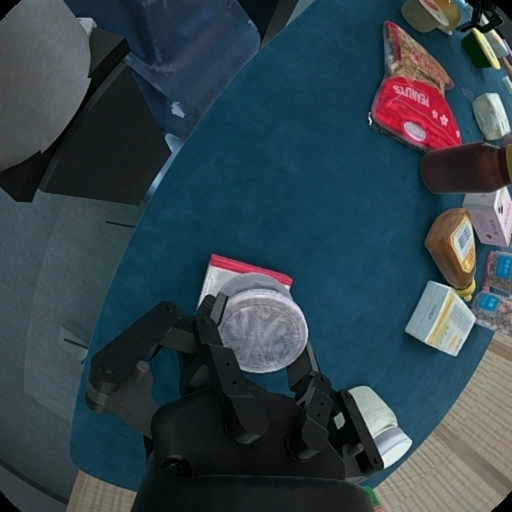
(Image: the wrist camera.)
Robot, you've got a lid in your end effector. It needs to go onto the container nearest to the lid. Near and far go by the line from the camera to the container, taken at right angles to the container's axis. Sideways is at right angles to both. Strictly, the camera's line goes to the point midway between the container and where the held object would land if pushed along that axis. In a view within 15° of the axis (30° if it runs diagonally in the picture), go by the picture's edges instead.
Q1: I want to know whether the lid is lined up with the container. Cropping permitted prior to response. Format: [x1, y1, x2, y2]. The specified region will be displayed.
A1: [200, 240, 350, 390]
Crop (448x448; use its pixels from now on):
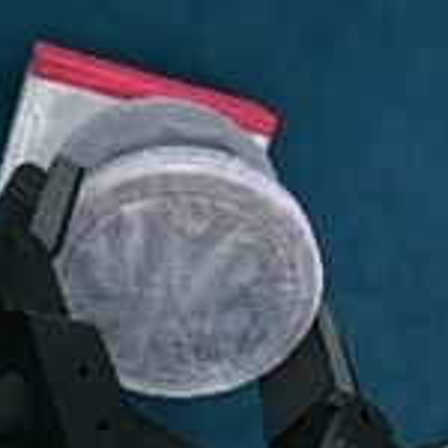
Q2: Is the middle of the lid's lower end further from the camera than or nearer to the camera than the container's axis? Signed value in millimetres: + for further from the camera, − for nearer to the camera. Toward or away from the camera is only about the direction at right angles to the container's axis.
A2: 3.7
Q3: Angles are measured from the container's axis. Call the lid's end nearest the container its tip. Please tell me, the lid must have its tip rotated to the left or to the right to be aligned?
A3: To the left.
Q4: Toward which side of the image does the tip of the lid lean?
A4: Right
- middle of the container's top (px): [170, 239]
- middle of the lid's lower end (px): [179, 271]
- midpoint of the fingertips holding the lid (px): [175, 264]
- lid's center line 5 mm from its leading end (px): [179, 283]
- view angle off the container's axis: 27°
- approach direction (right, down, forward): [-0.20, -0.16, 0.97]
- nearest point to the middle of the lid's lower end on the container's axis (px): [178, 255]
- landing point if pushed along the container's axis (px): [171, 254]
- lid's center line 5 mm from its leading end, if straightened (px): [184, 280]
